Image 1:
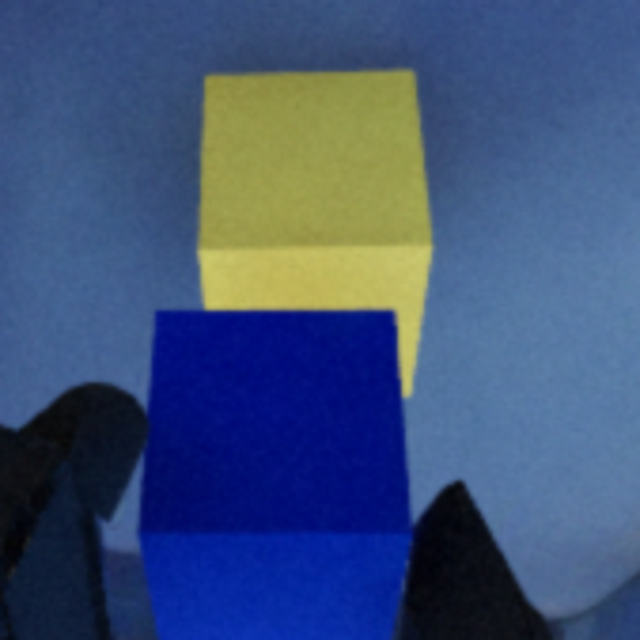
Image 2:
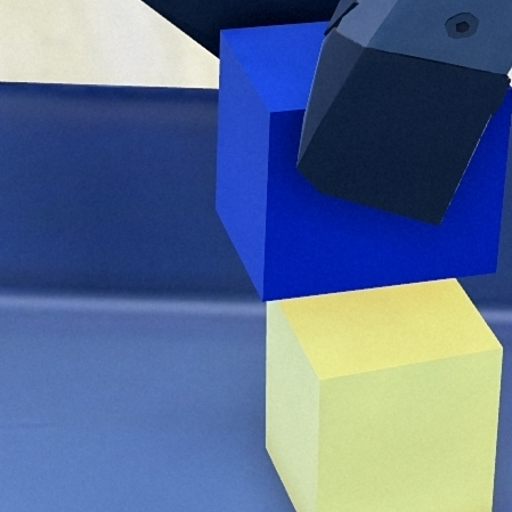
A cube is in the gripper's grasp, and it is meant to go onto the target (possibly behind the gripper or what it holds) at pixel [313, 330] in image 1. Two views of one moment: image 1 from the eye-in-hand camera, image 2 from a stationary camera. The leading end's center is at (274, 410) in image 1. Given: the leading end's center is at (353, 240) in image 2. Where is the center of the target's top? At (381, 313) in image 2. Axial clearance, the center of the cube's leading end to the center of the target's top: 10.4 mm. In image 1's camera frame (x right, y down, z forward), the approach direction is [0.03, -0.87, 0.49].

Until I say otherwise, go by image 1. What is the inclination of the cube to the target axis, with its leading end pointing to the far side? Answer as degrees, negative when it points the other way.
2
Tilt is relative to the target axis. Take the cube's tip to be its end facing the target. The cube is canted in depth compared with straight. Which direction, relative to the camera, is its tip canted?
Away from the camera
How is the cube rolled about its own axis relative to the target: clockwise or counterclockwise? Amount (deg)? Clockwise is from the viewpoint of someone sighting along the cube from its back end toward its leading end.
clockwise, 1°
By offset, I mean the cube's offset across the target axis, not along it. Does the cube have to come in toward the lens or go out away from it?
in
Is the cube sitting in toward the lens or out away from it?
out
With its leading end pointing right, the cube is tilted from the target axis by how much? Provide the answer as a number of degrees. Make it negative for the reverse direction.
0
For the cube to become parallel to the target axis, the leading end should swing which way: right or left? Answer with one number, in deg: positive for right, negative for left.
0
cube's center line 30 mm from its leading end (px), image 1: (274, 618)
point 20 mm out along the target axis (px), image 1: (315, 457)
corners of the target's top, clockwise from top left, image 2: (264, 280), (438, 253), (504, 347), (318, 379)
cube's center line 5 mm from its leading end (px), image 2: (355, 211)
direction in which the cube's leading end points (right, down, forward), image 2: [-0.07, 0.89, 0.44]
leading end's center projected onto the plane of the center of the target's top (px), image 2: (351, 299)
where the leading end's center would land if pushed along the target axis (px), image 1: (275, 347)
